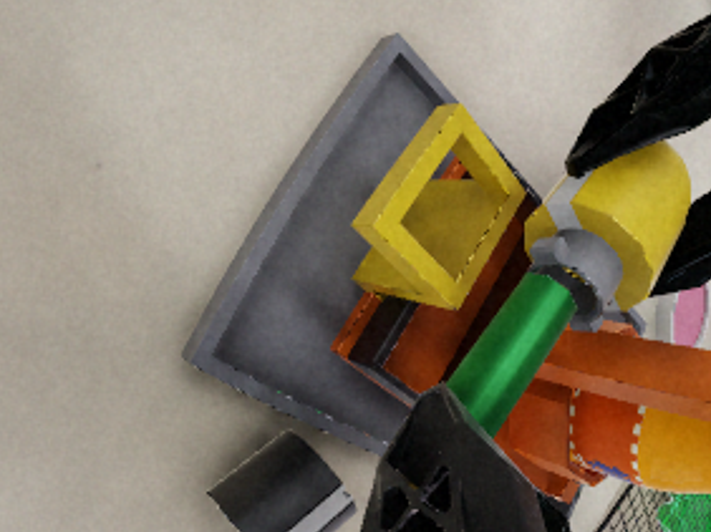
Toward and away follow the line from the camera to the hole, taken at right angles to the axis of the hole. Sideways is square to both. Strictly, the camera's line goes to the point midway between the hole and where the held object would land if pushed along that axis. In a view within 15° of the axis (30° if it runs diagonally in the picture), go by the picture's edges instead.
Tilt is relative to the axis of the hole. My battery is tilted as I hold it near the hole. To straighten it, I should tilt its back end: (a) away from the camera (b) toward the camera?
b

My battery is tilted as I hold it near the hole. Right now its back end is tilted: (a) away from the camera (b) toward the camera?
a

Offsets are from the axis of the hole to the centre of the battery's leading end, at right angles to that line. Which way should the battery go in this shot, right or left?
It should go right.

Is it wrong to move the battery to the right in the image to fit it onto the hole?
No
